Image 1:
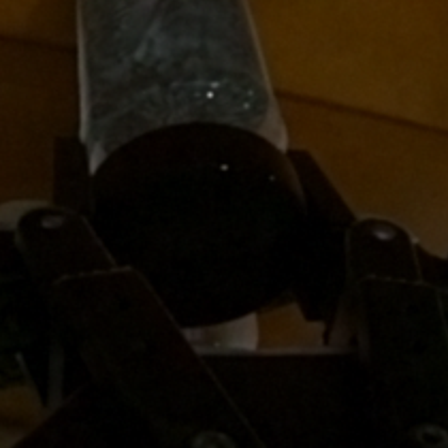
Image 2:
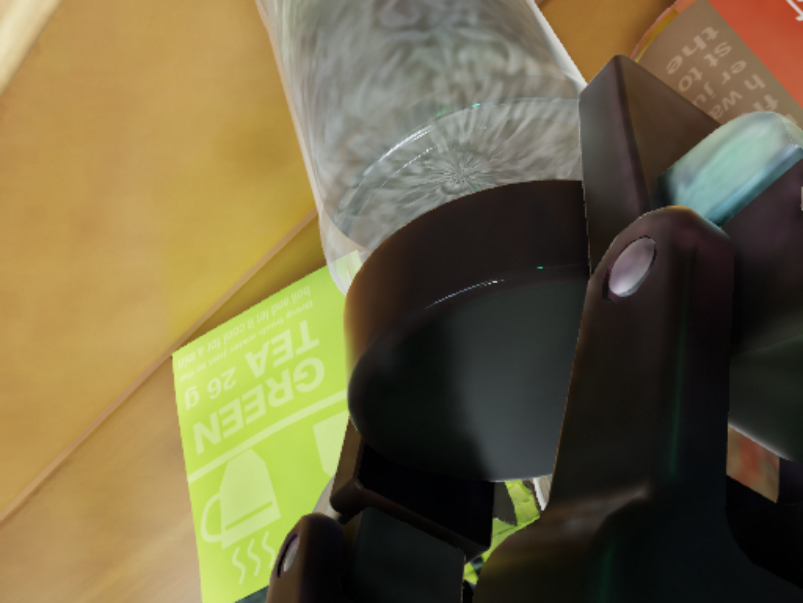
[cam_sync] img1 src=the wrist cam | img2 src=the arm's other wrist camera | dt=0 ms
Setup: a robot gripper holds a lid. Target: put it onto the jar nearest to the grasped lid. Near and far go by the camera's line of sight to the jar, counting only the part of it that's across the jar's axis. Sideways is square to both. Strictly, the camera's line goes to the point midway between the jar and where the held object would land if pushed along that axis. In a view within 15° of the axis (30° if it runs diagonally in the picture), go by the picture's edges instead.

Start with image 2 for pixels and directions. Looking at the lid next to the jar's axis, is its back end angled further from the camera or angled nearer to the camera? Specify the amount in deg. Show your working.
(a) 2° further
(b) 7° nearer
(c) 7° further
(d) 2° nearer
If it were straight, the lid would be seen about 60° from end-on
It's seen about 53° from end-on
Its back end leans 60 - 53 = 7° nearer to the camera, so its leading end points further from the camera
So: b
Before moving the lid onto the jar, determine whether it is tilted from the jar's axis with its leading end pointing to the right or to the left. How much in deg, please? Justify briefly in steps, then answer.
Leading end at (517, 311)
10 mm back along its center line: (533, 376)
If it were straight, that would be at (547, 377)
The difference has a component of 12.4 px to the left
At about 8.42 px/mm, that's 12.4 / 8.42 = 1.5 mm
Its back end leans asin(1.5 / 10) = 9° that way, so its leading end points to the right
So: right, 9°
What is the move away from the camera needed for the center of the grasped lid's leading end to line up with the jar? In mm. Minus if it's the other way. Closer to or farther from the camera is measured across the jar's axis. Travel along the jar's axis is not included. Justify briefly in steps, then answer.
Image 2: leading end at (517, 311), jar at (486, 234)
Image 1: leading end at (191, 210), jar at (185, 160)
Let g be the gap along the axis, d the offset away from image 2's camera, and s the offset to the right in image 2
s ≈ -0.4 mm
In image 2 it looks 10.7 mm out along the axis: 0.81 g + 0.59 d = 10.7
In image 1 it looks -0.3 mm across the axis (right is positive): -0.79 d + 0.62 s = -0.3
Solving: g = 13.2 mm, d = 0.1 mm
So: -0.1
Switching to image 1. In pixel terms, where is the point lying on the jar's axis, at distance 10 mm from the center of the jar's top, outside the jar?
(190, 198)
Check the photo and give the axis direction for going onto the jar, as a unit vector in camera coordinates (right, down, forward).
[-0.04, -0.80, 0.60]
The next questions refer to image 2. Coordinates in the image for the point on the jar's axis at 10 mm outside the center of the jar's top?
(511, 290)
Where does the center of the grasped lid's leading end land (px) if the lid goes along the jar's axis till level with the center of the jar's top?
(484, 235)
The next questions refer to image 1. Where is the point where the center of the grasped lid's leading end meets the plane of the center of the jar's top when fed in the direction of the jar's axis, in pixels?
(183, 160)
